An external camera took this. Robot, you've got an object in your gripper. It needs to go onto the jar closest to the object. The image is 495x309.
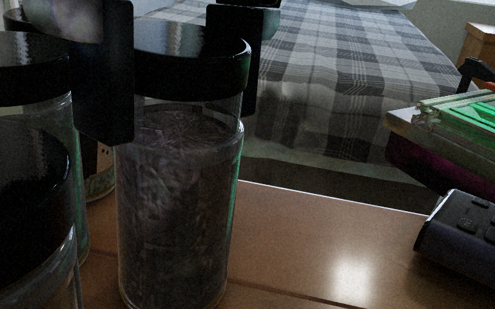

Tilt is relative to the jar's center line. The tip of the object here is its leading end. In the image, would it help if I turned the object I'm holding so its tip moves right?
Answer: Yes

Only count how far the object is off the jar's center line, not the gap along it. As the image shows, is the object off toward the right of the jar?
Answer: No

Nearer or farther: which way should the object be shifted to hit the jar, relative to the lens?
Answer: Nearer

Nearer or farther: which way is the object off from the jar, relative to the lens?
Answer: Farther
